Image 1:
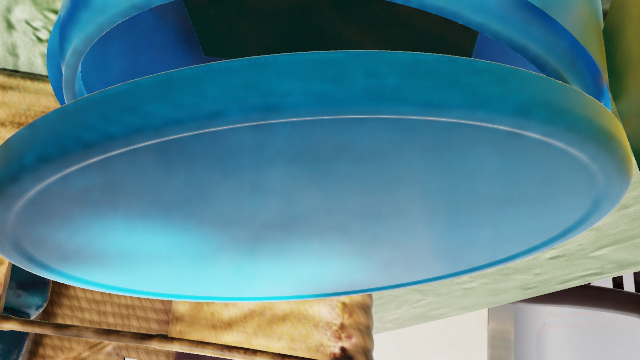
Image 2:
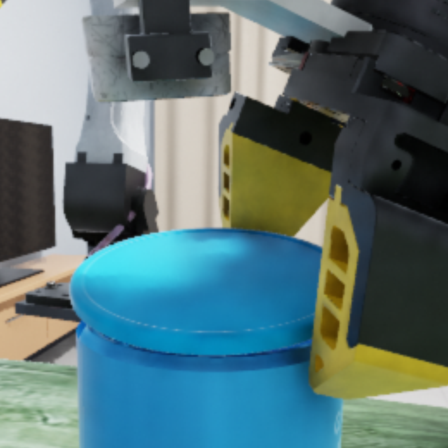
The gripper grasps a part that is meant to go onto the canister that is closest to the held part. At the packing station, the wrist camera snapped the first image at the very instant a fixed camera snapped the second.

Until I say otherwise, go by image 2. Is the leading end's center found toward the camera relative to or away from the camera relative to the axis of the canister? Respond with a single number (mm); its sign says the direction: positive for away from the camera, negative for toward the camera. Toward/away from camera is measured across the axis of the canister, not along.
0.6
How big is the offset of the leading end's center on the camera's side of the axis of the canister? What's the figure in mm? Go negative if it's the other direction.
-0.6
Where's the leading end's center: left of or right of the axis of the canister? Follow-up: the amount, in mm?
Right, 0.4 mm
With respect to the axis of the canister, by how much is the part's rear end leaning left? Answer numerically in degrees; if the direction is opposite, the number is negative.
1.0
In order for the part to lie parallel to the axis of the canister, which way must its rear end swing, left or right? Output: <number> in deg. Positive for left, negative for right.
-1.0
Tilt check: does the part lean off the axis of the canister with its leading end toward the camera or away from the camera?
Away
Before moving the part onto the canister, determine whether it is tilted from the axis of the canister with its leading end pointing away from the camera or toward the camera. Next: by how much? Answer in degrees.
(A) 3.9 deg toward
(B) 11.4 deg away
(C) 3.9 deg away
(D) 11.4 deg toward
B
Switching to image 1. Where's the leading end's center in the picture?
[309, 214]
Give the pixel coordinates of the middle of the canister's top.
[320, 156]
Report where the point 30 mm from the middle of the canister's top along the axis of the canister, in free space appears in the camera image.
[298, 321]
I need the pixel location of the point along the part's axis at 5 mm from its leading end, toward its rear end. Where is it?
[311, 242]
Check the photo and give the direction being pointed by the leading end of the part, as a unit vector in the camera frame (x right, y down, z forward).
[-0.08, -0.93, 0.37]
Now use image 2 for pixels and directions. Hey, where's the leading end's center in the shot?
[215, 283]
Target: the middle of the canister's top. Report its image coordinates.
[213, 315]
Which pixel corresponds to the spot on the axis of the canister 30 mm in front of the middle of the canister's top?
[215, 233]
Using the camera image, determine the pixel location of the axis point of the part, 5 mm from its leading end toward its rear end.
[215, 270]
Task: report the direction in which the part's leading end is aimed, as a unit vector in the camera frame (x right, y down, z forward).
[-0.02, 0.93, 0.36]
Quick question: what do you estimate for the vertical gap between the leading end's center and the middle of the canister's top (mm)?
11.6 mm
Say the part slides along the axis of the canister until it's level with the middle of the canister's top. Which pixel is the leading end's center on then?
[214, 314]
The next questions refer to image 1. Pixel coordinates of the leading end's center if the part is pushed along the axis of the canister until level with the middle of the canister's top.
[317, 154]
